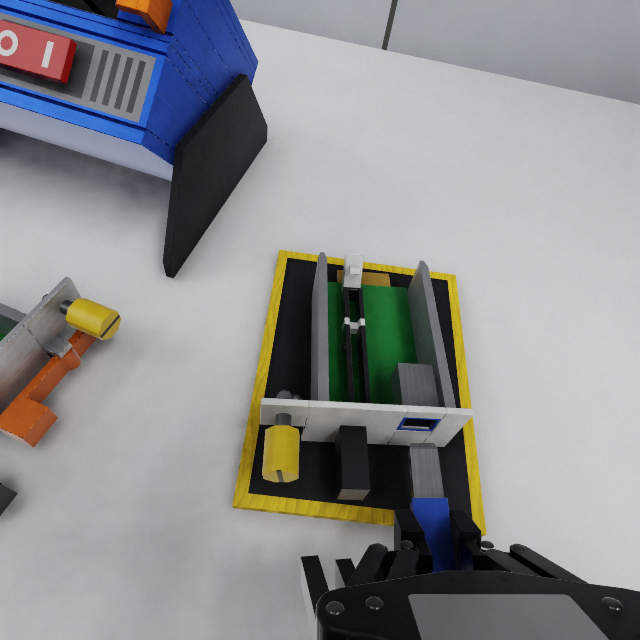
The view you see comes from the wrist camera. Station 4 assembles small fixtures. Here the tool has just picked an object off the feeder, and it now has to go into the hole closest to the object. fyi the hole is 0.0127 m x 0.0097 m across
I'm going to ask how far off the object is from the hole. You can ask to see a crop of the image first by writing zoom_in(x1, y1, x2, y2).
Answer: zoom_in(330, 410, 510, 590)
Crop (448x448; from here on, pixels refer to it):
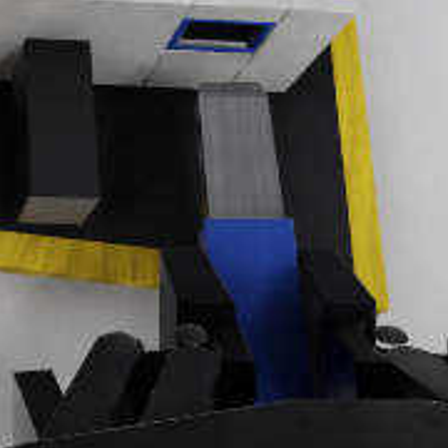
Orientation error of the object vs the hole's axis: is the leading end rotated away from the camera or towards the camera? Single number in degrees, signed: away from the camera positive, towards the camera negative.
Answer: -2.9
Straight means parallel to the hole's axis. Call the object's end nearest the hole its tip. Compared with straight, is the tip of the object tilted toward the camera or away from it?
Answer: The tip is tilted 2.9° toward the camera.
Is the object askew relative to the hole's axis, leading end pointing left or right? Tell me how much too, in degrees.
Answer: 1.4° right
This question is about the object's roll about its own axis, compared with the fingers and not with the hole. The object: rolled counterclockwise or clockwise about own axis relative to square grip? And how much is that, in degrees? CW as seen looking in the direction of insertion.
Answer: 6.5° counterclockwise
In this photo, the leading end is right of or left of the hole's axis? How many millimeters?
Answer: 0.2 mm right
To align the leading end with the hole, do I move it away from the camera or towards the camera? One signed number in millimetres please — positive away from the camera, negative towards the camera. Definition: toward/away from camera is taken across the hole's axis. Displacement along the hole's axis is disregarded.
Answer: -0.4
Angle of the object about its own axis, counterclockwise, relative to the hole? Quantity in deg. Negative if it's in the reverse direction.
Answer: 12.9
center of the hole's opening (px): (220, 36)
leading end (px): (228, 88)
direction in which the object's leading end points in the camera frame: [0.01, -0.83, 0.55]
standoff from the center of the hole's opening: 9.4 mm
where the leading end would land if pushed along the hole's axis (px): (221, 37)
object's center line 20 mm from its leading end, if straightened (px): (244, 205)
